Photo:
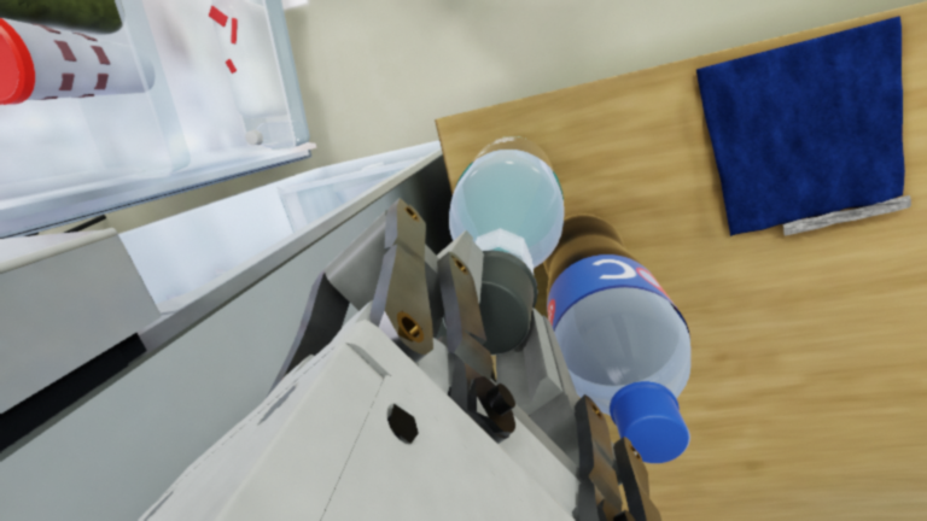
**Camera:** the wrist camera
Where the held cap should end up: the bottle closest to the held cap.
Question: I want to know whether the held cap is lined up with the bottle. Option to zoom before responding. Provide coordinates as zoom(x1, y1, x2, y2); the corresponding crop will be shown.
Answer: zoom(420, 180, 590, 350)
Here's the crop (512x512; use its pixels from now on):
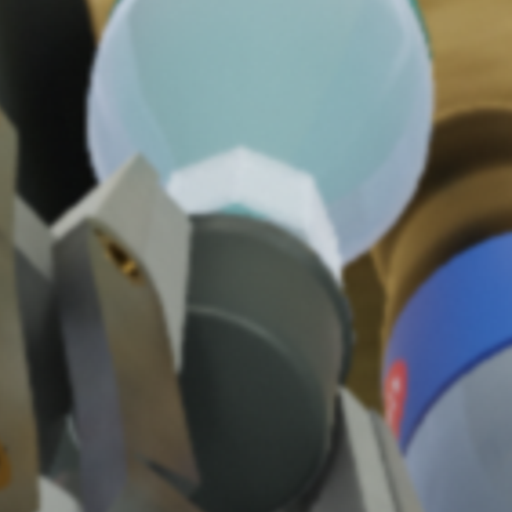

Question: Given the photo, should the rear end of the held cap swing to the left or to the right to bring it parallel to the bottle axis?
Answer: right

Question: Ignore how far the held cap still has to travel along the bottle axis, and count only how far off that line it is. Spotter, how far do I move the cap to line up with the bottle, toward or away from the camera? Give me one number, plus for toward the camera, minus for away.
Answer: +5 mm

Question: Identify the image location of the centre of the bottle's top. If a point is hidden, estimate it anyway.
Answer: (235, 293)

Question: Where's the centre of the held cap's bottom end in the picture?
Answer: (223, 331)

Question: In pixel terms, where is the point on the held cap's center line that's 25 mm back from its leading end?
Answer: (194, 420)

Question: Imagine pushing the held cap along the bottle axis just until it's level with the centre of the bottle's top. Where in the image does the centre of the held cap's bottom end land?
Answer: (224, 322)

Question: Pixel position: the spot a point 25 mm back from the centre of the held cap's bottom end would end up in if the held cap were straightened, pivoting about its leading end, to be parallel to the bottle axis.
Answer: (211, 415)

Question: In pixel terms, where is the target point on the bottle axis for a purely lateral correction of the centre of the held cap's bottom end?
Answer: (234, 302)
